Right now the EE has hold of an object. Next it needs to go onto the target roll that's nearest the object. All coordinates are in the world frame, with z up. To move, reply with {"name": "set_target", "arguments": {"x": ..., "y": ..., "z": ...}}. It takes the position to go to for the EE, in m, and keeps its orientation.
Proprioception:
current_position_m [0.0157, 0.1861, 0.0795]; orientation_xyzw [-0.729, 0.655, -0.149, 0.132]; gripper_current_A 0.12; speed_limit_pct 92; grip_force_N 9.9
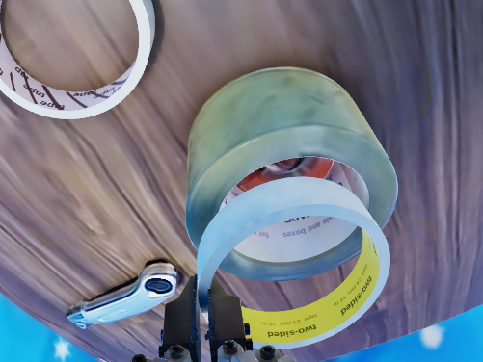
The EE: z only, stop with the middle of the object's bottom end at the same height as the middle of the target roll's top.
{"name": "set_target", "arguments": {"x": 0.0157, "y": 0.1861, "z": 0.0651}}
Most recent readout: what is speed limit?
92%
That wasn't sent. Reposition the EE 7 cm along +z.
{"name": "set_target", "arguments": {"x": 0.0157, "y": 0.1861, "z": 0.1495}}
